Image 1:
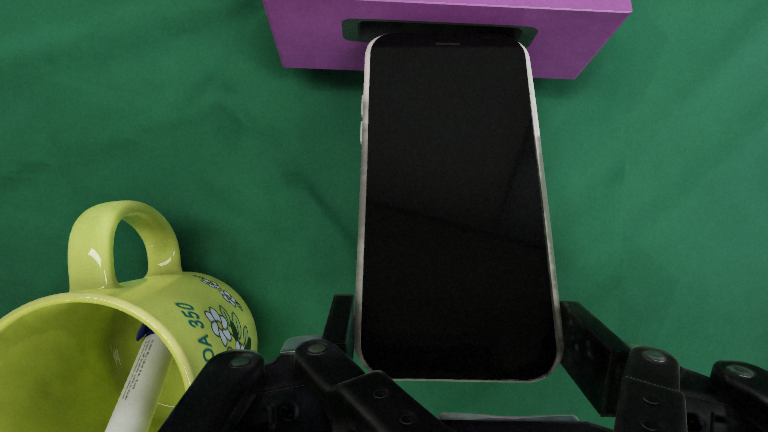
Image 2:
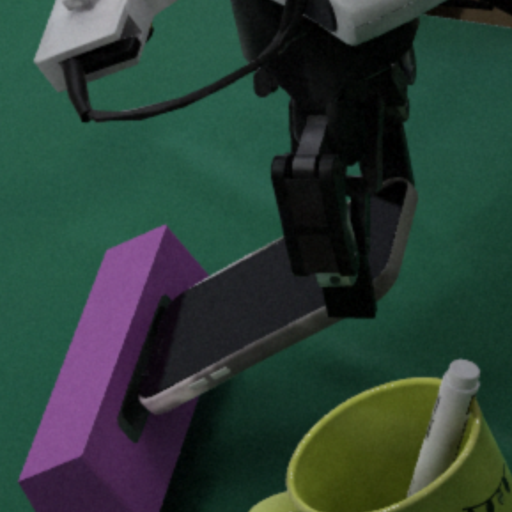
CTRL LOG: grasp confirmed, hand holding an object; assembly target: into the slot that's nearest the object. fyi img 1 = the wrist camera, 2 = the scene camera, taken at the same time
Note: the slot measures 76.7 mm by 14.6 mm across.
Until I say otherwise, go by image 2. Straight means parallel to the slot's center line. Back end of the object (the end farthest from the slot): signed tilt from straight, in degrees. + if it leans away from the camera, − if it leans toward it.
-3°
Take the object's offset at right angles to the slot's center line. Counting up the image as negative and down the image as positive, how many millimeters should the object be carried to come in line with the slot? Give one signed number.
+2 mm
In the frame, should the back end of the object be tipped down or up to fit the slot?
down
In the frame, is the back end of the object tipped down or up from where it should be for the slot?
up
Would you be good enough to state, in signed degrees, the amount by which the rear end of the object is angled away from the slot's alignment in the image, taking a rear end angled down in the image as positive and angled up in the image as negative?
-4°
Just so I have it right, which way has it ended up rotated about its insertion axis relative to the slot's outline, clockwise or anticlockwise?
Anticlockwise
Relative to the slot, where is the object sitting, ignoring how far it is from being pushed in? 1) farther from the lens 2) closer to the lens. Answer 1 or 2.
1
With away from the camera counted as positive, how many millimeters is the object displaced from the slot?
2 mm
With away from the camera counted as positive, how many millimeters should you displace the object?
-2 mm
